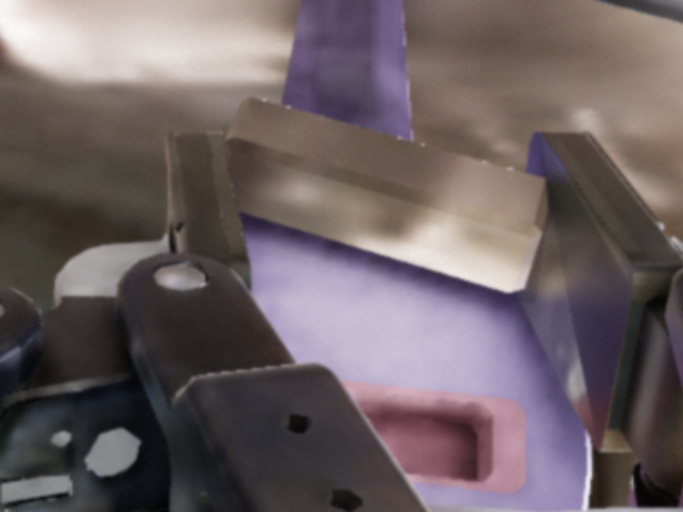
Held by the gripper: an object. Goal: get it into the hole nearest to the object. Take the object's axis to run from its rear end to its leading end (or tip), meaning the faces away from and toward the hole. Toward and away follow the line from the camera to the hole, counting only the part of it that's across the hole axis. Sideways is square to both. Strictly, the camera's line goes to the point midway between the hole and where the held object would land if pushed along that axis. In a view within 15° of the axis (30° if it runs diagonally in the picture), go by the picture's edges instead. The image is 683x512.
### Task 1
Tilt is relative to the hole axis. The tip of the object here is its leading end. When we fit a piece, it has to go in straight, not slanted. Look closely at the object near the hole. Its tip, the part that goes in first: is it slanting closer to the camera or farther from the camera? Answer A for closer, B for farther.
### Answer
A

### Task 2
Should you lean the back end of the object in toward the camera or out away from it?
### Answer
toward

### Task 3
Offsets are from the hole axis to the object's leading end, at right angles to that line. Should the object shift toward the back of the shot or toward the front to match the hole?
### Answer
Toward the front

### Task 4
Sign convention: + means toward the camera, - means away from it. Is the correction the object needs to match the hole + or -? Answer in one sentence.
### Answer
The correction is +.

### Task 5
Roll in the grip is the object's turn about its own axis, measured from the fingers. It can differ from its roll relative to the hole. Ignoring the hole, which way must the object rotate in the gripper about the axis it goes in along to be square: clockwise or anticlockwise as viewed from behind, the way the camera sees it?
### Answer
anticlockwise

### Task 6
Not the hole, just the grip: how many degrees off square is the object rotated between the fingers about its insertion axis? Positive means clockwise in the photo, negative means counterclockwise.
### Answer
21°

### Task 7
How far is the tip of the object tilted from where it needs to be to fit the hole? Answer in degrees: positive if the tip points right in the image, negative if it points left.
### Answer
+3°

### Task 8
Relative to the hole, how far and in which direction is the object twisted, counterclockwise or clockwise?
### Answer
It's twisted 14° clockwise.

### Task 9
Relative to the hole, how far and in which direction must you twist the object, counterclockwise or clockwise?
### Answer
Twist it 14° counterclockwise.
